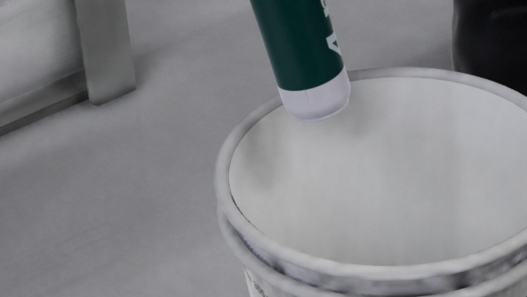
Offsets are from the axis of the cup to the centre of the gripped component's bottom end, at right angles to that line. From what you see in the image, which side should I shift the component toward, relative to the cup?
The right
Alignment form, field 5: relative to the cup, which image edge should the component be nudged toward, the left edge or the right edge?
Right edge
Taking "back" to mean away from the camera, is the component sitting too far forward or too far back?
too far back
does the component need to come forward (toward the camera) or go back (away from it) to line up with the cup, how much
forward, 17 mm
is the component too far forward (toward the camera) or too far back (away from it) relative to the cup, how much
too far back, 17 mm
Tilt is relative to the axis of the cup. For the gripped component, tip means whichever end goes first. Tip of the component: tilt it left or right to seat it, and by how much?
Left by 13°
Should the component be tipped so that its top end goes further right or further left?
right
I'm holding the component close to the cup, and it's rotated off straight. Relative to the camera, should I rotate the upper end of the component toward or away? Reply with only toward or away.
toward
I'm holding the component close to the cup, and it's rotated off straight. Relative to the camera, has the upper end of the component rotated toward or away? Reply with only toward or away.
away
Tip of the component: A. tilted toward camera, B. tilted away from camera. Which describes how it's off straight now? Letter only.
A
